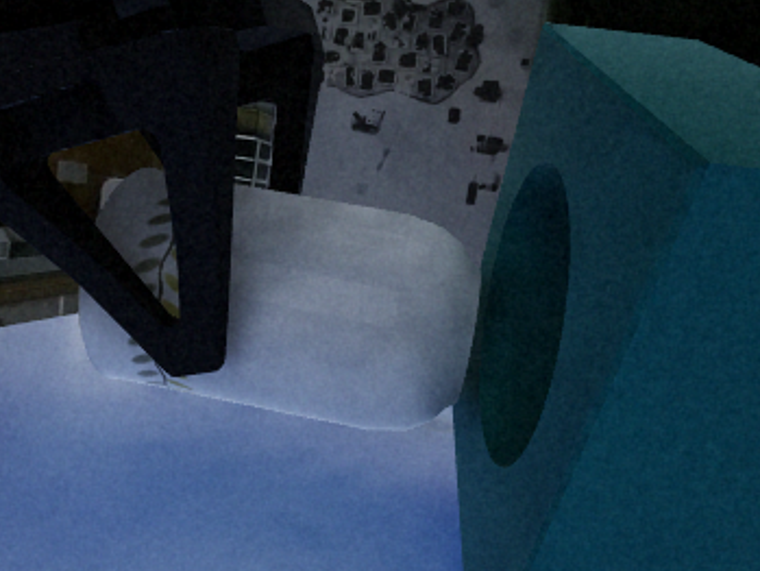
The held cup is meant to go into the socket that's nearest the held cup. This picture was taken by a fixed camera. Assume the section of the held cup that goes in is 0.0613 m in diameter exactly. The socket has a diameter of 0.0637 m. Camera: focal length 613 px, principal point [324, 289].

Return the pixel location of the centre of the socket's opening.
[515, 313]

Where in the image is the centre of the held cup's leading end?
[466, 336]

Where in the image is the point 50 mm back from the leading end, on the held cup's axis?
[292, 303]

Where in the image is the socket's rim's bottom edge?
[494, 462]

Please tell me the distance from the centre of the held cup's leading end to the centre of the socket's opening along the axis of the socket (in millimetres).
2.6 mm

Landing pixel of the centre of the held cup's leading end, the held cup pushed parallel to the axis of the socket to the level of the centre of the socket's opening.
[475, 337]

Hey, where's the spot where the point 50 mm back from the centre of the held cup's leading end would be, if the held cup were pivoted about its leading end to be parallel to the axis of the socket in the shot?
[289, 309]

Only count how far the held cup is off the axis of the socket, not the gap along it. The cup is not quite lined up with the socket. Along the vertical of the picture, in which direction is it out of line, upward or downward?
Downward

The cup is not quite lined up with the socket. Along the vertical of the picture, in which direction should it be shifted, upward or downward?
Upward

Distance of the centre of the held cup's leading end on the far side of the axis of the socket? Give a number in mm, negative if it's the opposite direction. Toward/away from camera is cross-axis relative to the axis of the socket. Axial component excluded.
+40.3

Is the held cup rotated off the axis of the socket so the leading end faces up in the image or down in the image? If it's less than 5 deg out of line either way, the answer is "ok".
ok

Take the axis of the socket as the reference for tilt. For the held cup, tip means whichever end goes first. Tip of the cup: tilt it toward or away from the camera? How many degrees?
Away, 4°

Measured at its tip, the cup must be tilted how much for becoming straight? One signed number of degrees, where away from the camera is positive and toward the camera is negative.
+4°

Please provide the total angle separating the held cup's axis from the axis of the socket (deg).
5 deg
